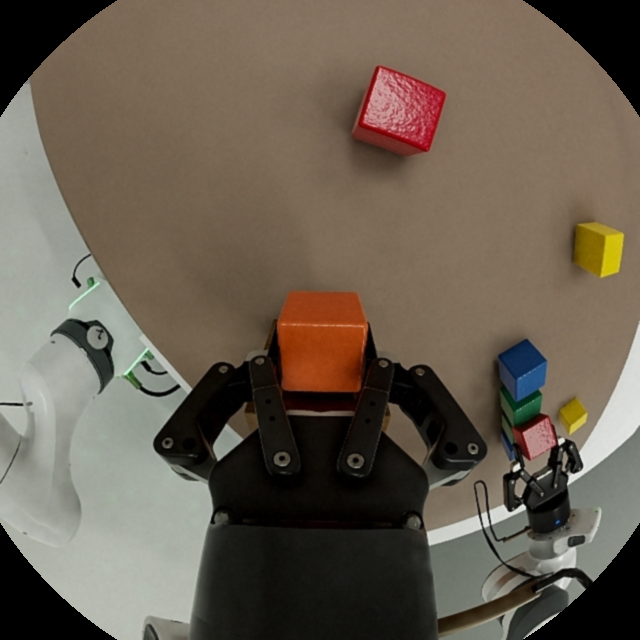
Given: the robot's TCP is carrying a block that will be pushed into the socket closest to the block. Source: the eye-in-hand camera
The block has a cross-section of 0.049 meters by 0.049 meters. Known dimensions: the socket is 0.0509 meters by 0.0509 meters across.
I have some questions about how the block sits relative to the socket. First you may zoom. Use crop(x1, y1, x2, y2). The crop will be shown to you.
crop(240, 270, 420, 450)
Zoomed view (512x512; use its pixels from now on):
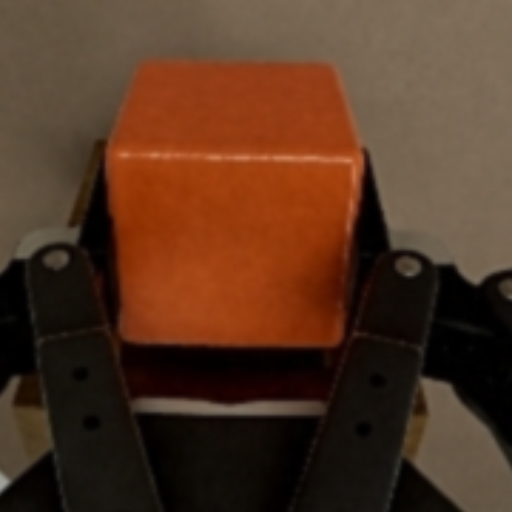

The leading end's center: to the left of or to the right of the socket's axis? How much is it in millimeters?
2.6 mm right

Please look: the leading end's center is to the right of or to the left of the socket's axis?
Right

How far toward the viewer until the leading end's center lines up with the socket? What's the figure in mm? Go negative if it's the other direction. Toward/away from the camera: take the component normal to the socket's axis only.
-2.2

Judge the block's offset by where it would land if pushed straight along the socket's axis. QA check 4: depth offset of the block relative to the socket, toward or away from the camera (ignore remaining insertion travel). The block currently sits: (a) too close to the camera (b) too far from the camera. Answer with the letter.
a

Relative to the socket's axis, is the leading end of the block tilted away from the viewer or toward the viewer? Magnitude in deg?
3.5° toward

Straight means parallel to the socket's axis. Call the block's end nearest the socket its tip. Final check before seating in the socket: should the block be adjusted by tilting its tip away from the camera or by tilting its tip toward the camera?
It should be adjusted by tilting its tip 3.5° away from the camera.
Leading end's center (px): [233, 283]
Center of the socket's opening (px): [222, 295]
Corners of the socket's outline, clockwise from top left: [134, 232], [315, 235], [332, 370], [108, 365]
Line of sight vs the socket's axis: 48.1°
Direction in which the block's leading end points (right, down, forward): [-0.01, 0.89, 0.45]

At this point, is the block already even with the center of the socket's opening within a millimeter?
No
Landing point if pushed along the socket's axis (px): [232, 301]
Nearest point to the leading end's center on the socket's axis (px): [222, 277]
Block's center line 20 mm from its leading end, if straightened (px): [234, 217]
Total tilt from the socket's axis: 3.5°
